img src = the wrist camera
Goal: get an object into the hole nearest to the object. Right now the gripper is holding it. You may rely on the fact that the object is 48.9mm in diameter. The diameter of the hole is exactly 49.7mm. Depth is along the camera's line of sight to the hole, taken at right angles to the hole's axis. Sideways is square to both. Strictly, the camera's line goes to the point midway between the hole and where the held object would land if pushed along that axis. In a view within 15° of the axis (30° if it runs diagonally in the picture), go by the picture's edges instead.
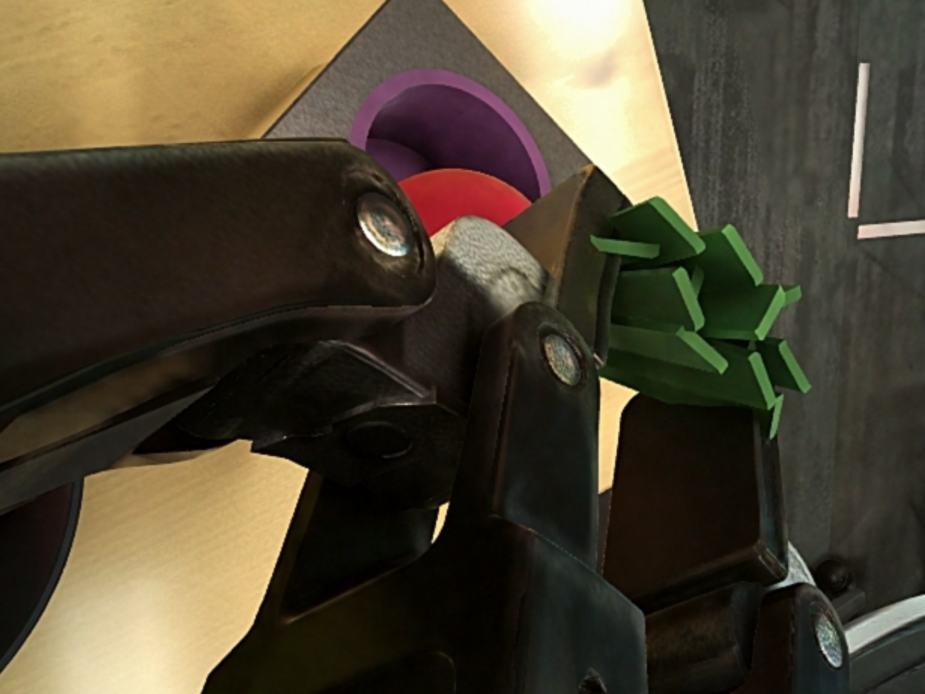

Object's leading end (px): (457, 299)
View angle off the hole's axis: 39.8 degrees
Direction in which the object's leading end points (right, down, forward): [-0.47, -0.04, 0.88]
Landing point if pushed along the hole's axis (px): (390, 328)

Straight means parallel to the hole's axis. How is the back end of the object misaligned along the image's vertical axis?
Tilted down
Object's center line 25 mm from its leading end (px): (522, 301)

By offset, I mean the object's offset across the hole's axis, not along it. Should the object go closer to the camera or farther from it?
Farther
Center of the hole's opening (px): (459, 183)

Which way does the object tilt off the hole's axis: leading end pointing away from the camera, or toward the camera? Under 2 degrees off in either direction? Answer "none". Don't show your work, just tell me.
Away

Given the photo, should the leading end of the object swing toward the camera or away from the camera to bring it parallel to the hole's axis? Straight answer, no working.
Toward

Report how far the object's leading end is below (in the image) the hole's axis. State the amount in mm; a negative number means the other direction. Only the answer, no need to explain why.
21.3

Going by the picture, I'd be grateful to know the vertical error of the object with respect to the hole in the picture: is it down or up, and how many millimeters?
Down, 21.3 mm
